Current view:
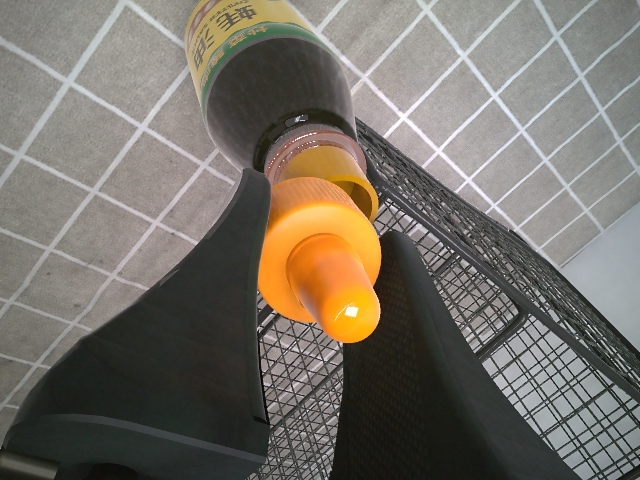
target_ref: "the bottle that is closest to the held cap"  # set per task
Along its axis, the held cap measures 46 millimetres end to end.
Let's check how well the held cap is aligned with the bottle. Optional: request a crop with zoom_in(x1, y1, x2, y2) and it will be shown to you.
zoom_in(90, 110, 460, 480)
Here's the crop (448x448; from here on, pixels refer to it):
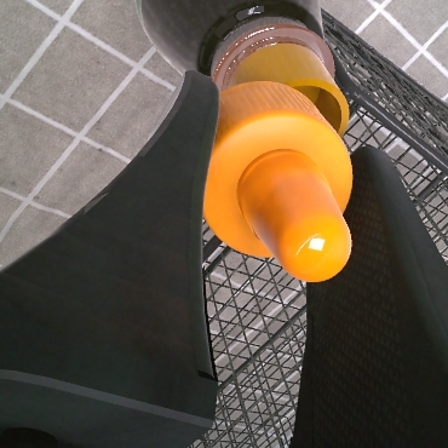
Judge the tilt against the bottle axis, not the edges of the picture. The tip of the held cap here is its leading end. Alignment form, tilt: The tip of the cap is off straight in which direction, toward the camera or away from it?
The tip is off straight by 17.6° away from the camera.
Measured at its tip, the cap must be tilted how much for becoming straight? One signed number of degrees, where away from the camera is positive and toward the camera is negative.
-17.6°
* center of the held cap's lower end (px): (257,153)
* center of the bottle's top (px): (297,126)
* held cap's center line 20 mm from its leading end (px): (280,189)
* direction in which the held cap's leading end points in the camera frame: [-0.25, -0.34, 0.91]
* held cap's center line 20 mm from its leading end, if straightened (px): (284,217)
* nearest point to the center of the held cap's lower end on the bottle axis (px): (305,141)
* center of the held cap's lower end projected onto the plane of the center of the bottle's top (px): (250,137)
